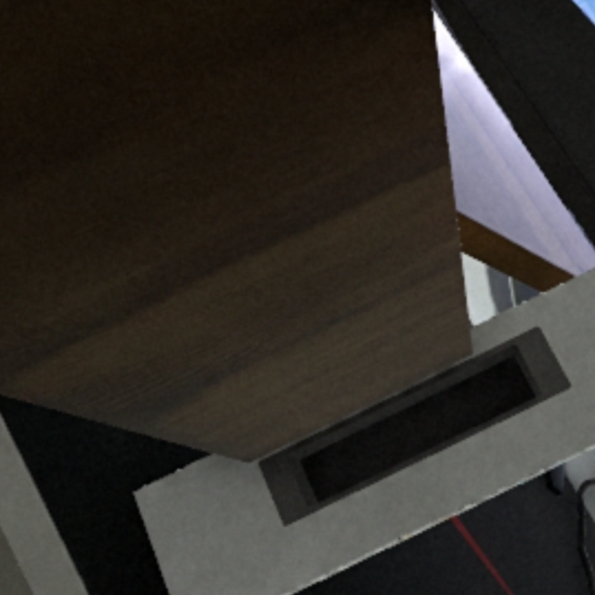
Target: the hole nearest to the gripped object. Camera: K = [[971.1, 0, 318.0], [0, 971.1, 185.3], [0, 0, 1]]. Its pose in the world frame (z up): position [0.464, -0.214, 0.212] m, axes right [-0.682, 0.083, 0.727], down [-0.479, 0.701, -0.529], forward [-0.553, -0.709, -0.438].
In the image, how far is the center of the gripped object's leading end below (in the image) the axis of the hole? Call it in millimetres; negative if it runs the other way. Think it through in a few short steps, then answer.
Leading end at (350, 386), hole at (412, 425)
Gap along the axis ≈ 1.7 mm
Pushed straight in, it lands at (351, 387)
Its miss has a component of 39.1 px up in the image
Scale that way ≈ 3.9 px/mm
Offset = 39.1 / 3.9 = 10.0 mm
So: -10.0

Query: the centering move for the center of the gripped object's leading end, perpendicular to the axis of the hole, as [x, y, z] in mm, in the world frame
[-11.6, 11.4, 9.3]

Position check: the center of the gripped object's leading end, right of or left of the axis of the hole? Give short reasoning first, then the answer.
Leading end at (350, 386), hole at (412, 425)
Gap along the axis ≈ 1.7 mm
Pushed straight in, it lands at (351, 387)
Its miss has a component of 60.6 px left
Scale that way ≈ 3.82 px/mm
Offset = 60.6 / 3.82 = 15.9 mm
So: Left

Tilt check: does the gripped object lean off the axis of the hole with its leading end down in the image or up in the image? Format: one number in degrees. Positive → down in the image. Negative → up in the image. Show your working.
Leading end at (350, 386)
50 mm back along its center line: (318, 354)
If it were straight, that would be at (318, 356)
The difference has a component of 2.4 px up in the image
At about 4.67 px/mm, that's 2.4 / 4.67 = 0.5 mm
Its tail end leans asin(0.5 / 50) = 1° that way, so its leading end points down in the image
So: 1

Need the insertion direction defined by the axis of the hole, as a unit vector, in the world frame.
[-0.78, -0.42, -0.46]

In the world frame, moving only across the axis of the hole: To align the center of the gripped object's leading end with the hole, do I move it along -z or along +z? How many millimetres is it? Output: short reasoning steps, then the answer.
Move right ≈ 15.9 mm, along [-0.56, 0.16, 0.81]
Move down in the image ≈ 10.0 mm, along [-0.27, 0.89, -0.36]
z: 15.9 × 0.81 + 10.0 × -0.36 = 9.3 mm
So: +z, 9.3 mm

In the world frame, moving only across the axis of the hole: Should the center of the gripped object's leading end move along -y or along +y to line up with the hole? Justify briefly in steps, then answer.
Move right ≈ 15.9 mm, along [-0.56, 0.16, 0.81]
Move down in the image ≈ 10.0 mm, along [-0.27, 0.89, -0.36]
y: 15.9 × 0.16 + 10.0 × 0.89 = 11.4 mm
So: +y

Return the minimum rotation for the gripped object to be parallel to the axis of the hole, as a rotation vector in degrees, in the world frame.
[0, 0, 1]
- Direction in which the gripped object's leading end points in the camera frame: [0.17, 0.33, 0.93]
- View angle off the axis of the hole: 7°
